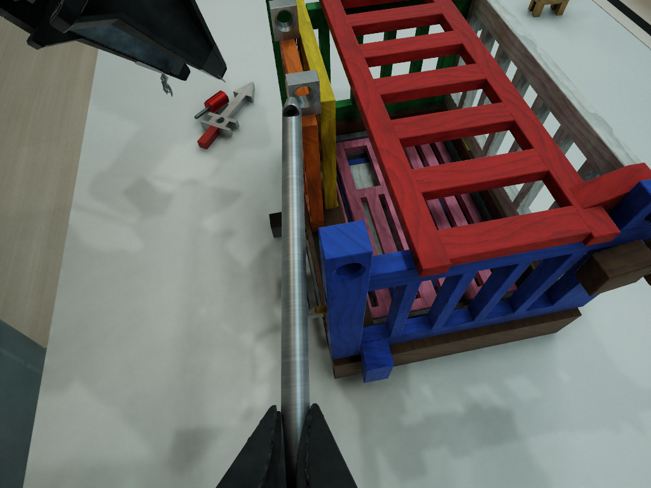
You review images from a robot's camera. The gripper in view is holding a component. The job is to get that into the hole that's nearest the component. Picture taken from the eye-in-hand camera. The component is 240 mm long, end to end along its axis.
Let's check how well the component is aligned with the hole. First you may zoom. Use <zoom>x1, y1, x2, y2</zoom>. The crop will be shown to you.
<zoom>240, 50, 350, 160</zoom>
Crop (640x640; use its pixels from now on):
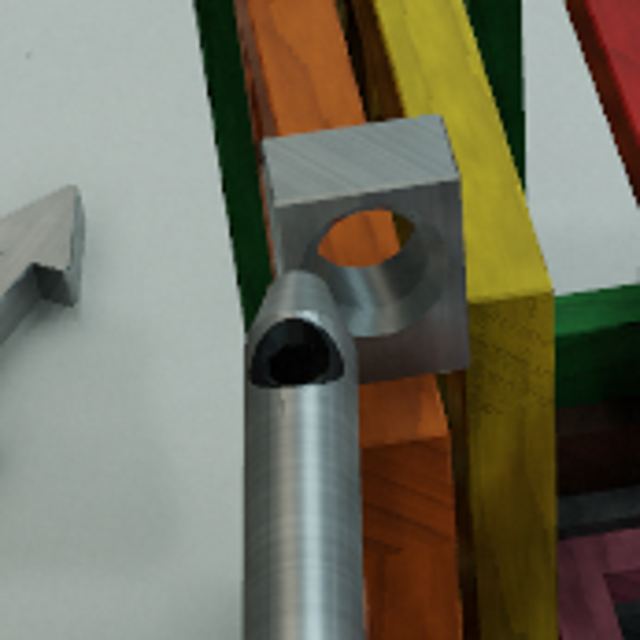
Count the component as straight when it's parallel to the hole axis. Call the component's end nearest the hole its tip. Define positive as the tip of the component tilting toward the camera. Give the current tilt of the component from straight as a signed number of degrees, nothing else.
4
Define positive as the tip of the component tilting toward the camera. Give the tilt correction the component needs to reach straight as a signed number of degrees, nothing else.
-4
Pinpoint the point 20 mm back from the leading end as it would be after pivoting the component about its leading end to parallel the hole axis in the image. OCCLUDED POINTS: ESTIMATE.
(340, 481)
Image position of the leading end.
(299, 294)
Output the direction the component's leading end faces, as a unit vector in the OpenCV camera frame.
[-0.05, -0.89, 0.46]
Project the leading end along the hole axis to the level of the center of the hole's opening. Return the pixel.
(285, 231)
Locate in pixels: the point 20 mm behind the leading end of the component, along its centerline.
(301, 504)
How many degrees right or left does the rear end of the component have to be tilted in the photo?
9° right.
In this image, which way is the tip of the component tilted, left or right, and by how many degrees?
Right, 9 degrees
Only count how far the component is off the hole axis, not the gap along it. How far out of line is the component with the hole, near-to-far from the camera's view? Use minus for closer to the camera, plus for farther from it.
-5.2 mm
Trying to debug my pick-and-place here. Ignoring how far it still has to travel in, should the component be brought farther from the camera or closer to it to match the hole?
Farther
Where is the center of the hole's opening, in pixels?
(374, 271)
